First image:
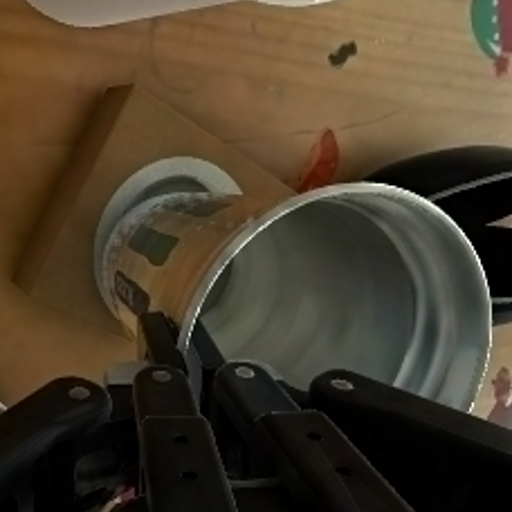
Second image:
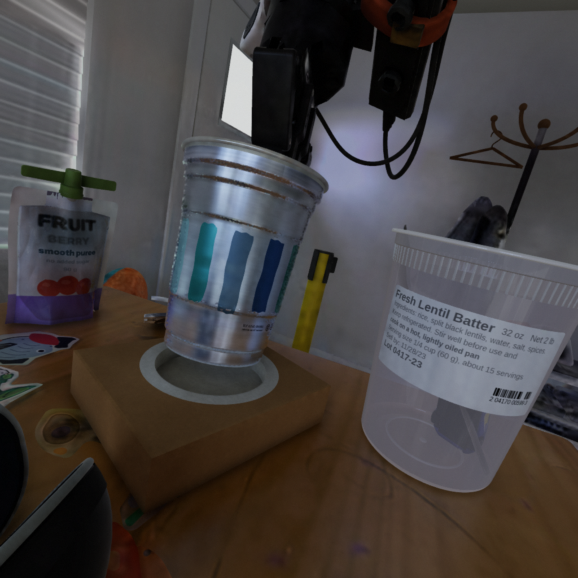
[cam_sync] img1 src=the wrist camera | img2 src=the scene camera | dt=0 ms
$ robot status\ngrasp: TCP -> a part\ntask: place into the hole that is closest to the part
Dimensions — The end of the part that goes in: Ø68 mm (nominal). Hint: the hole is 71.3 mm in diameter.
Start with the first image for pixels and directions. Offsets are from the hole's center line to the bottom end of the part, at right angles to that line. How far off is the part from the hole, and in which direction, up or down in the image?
7.7 mm down
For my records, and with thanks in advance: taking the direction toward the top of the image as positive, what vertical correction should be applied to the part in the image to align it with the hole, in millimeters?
+7.7 mm
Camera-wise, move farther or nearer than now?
Farther
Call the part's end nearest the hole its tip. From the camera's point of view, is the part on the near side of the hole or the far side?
The near side.
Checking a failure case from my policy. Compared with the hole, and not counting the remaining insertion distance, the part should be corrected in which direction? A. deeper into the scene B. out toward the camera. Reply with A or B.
A
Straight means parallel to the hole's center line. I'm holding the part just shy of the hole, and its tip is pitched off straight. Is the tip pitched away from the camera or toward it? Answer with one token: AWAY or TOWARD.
AWAY
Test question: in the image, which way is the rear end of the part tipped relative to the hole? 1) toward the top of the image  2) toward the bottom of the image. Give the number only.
2
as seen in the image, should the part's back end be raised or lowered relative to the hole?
it should be raised.
